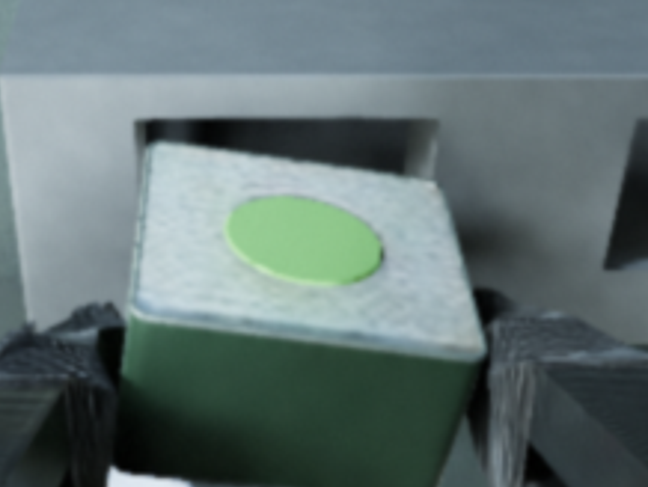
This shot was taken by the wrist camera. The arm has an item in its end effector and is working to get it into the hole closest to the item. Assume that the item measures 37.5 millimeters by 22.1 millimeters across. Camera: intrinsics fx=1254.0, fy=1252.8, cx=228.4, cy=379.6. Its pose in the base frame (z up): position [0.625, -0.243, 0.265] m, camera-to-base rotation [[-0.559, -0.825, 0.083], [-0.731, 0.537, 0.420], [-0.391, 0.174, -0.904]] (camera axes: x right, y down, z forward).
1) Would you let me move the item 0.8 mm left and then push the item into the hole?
No. That move goes the wrong way. Turn the item 8.8 degrees counterclockwise, as seen from its rear end. Shift the item 0.8 mm right. Then guide it straight in.
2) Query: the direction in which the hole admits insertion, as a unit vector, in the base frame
[0.59, 0.00, -0.81]
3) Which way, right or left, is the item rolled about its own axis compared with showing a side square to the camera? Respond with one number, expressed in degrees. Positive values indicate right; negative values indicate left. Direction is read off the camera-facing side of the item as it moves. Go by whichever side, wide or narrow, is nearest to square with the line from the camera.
13.4
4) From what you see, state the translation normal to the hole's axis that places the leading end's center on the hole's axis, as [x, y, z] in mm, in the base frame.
[-0.2, -0.8, -0.1]
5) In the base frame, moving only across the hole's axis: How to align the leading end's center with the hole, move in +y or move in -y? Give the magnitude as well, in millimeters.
0.8 mm -y
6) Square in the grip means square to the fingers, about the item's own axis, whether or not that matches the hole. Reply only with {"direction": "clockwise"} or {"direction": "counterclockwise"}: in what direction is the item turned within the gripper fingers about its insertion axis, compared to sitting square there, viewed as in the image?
{"direction": "clockwise"}
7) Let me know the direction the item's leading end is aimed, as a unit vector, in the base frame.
[0.57, 0.00, -0.82]
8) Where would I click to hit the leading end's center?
(281, 232)
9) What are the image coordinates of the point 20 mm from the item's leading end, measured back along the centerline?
(286, 320)
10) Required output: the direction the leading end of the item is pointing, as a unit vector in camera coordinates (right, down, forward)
[0.00, -0.61, 0.79]
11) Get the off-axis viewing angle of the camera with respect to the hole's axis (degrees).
30.5
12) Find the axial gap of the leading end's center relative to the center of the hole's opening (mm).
8.0
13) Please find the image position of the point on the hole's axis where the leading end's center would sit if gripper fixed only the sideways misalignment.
(287, 229)
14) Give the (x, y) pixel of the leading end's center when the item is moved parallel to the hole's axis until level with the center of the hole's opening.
(278, 200)
